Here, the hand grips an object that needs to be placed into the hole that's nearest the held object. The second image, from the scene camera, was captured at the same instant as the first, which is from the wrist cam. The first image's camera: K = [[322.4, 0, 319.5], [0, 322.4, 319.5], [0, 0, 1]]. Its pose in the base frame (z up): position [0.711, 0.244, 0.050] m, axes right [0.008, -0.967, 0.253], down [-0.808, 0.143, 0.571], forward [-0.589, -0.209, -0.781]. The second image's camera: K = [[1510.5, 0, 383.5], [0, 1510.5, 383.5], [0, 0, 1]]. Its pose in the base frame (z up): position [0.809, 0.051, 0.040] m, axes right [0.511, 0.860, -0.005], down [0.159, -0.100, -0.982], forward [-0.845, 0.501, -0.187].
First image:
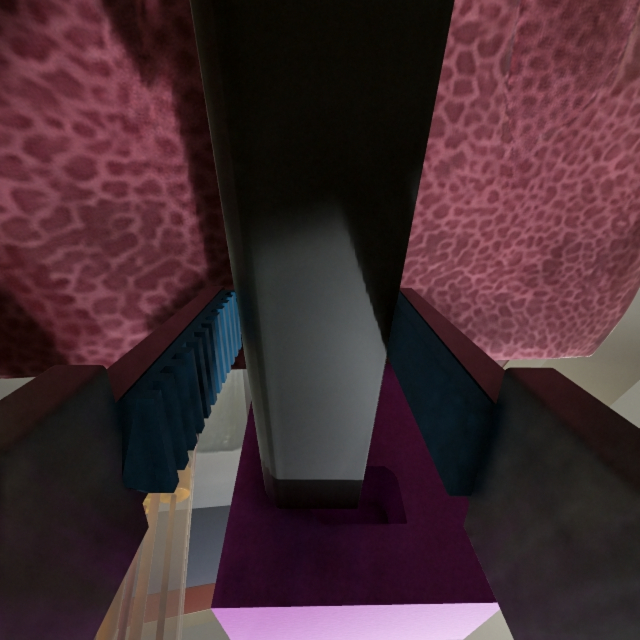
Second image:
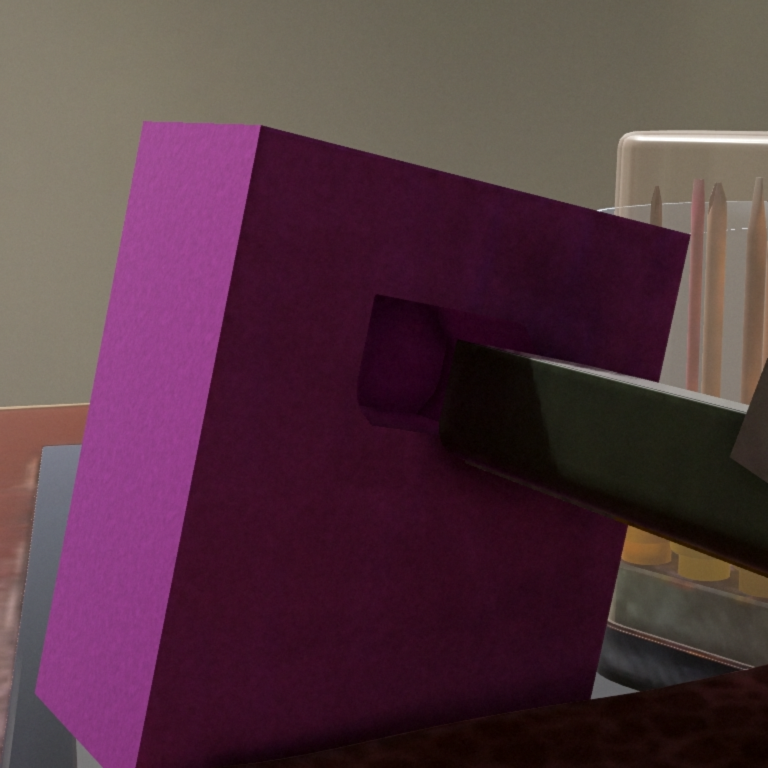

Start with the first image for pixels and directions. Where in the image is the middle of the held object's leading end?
(311, 482)
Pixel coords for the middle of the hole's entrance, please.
(353, 493)
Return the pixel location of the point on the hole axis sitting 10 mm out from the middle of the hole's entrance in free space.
(355, 481)
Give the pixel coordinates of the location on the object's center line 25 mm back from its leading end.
(311, 450)
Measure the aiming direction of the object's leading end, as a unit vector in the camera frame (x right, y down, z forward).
[-0.02, 0.81, 0.58]
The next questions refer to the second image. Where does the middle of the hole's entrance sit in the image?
(452, 373)
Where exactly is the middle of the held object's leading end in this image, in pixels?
(524, 410)
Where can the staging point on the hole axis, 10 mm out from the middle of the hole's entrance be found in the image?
(480, 381)
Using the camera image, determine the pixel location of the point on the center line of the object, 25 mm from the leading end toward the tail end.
(601, 434)
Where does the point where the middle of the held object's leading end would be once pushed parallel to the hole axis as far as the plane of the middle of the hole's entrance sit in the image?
(523, 410)
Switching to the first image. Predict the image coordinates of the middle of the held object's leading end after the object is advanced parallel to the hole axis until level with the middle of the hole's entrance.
(311, 482)
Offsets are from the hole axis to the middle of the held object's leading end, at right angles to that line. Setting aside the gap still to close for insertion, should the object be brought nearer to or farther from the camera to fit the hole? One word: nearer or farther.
nearer
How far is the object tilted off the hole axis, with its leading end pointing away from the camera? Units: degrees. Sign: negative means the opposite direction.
0
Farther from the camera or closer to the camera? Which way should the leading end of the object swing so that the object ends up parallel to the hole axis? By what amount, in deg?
0°
